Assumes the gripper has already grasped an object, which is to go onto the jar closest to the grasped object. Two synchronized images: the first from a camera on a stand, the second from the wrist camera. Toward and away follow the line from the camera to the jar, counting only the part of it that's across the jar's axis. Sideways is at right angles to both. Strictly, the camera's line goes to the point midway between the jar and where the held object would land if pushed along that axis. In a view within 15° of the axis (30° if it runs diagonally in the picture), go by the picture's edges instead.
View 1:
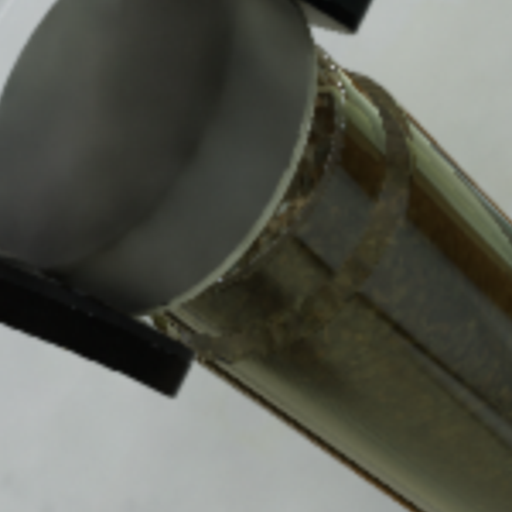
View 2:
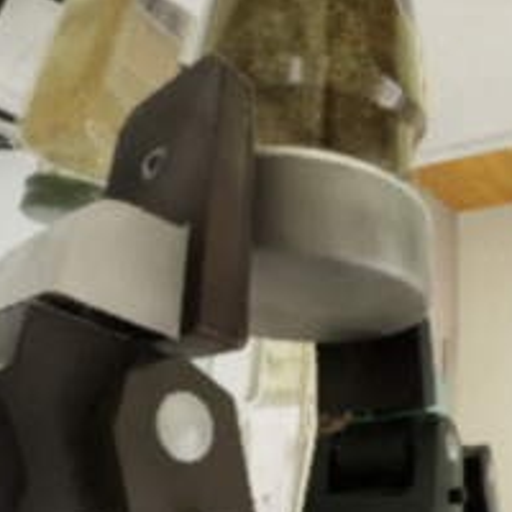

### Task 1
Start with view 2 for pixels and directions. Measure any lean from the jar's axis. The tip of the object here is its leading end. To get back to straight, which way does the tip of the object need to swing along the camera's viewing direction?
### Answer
Toward the camera
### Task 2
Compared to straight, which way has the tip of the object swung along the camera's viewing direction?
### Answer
Away from the camera
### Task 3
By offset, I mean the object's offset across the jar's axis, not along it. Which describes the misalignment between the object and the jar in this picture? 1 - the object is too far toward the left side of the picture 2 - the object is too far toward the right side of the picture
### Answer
1
